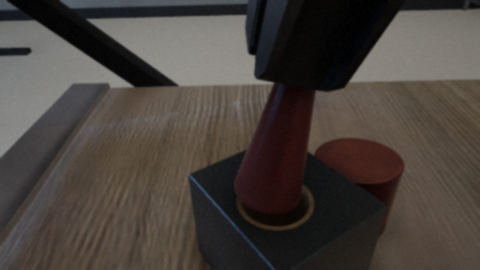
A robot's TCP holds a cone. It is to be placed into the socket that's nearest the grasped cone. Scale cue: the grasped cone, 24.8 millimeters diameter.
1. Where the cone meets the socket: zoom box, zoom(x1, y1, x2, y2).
zoom(150, 50, 370, 270)
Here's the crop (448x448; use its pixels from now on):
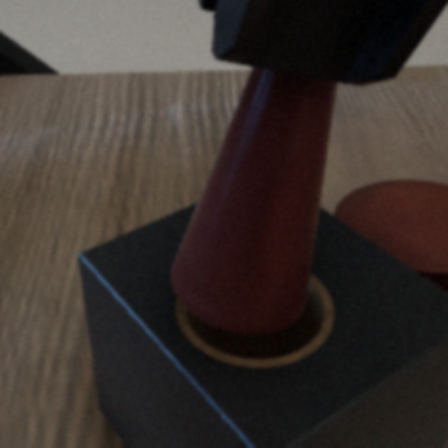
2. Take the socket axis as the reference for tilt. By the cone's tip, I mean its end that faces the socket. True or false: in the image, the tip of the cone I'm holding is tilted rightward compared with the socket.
False
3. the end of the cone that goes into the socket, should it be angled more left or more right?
right
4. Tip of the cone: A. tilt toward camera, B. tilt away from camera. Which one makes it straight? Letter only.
B
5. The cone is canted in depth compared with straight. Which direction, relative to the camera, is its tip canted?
Toward the camera
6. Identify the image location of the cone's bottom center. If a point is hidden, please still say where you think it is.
(238, 285)
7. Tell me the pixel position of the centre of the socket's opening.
(254, 305)
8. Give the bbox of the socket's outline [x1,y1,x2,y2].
[184, 260, 324, 359]
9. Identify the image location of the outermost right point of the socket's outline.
(324, 309)
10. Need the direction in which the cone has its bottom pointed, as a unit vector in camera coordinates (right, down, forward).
[-0.16, 0.83, 0.53]
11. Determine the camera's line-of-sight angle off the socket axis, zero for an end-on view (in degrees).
46
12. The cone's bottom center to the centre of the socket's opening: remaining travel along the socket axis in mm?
5 mm
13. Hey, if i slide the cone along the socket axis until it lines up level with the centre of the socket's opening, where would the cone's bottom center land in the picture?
(237, 305)
